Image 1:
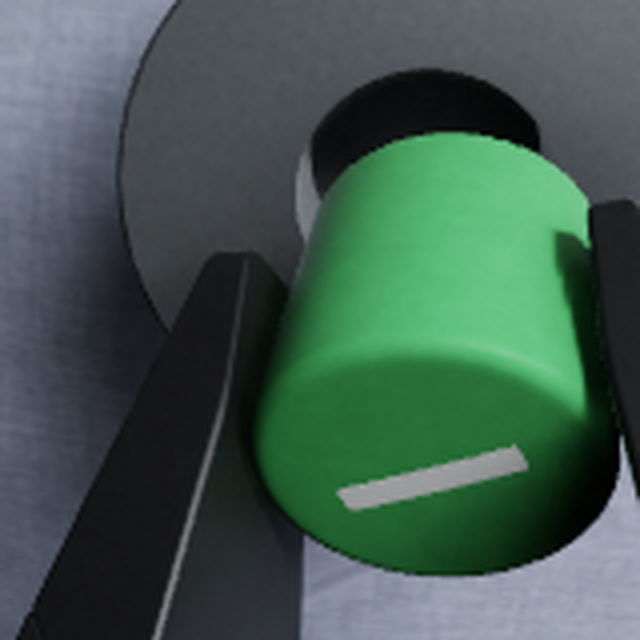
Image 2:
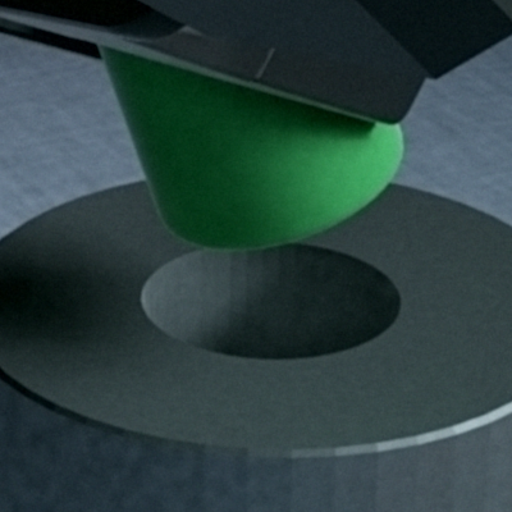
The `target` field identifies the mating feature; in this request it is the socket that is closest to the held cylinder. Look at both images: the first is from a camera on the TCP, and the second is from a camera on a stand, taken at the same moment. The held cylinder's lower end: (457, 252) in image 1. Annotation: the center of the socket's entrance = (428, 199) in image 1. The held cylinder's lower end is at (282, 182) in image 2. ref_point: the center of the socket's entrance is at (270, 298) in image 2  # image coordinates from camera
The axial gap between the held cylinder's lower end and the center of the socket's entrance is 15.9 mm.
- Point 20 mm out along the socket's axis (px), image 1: (431, 260)
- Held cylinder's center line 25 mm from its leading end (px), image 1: (435, 440)
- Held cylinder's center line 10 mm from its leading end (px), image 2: (257, 107)
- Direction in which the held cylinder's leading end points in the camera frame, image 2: [0.33, 0.82, 0.47]
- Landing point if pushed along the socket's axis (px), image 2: (279, 308)
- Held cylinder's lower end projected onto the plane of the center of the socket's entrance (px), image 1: (451, 204)
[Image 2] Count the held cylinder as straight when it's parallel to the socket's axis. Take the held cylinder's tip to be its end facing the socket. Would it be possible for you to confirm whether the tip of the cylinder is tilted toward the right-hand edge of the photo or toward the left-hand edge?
It is tilted toward the right-hand edge.
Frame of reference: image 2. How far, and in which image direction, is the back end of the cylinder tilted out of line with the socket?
17° to the left
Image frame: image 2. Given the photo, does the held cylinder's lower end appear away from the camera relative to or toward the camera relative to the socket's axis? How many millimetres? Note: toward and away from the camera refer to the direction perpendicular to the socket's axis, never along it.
Toward, 2 mm
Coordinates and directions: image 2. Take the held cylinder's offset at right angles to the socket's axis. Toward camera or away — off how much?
2 mm toward the camera.
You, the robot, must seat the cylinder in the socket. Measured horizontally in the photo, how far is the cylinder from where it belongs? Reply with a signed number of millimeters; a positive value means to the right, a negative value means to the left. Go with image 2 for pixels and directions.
+1 mm
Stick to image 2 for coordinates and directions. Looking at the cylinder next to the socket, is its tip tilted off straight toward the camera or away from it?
Its tip is tilted off away from the camera.
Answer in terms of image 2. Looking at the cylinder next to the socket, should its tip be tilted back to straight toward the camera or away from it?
Its tip should be tilted back toward the camera.
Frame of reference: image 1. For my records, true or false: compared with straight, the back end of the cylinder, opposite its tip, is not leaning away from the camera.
False
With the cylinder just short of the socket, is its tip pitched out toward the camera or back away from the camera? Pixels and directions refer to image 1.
Out toward the camera
